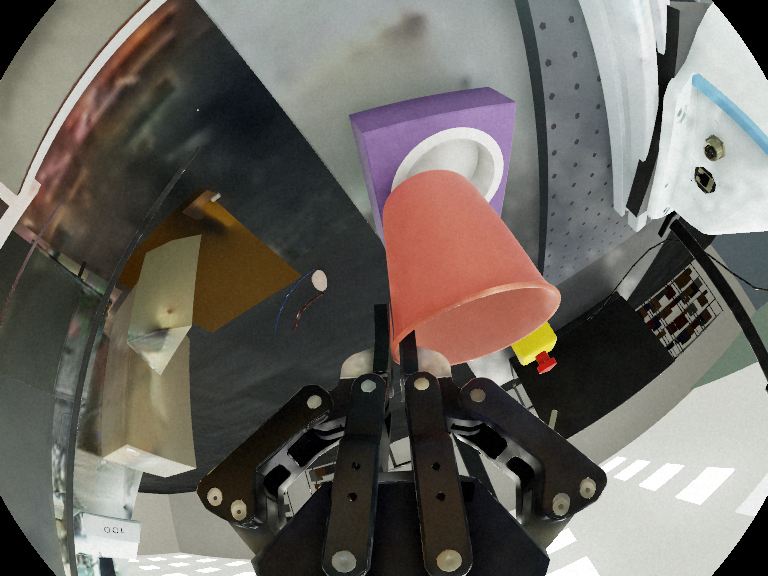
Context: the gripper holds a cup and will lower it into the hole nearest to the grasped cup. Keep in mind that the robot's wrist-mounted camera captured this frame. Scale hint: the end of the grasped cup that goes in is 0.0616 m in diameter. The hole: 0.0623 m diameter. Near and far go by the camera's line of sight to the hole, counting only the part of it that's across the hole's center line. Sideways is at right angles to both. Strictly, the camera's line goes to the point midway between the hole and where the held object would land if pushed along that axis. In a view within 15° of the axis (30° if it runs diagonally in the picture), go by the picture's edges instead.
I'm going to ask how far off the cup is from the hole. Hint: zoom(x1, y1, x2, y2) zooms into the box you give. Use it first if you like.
zoom(280, 90, 570, 380)
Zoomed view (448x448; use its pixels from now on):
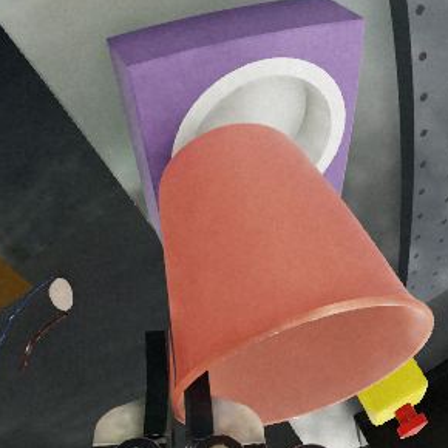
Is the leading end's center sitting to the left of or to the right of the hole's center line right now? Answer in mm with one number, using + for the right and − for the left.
-18
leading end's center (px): [231, 180]
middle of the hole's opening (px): [264, 146]
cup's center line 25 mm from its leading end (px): [251, 228]
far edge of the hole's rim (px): [292, 188]
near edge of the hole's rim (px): [226, 94]
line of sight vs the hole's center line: 45°
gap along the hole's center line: 5 mm
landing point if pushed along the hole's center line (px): [226, 173]
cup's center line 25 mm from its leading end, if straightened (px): [260, 223]
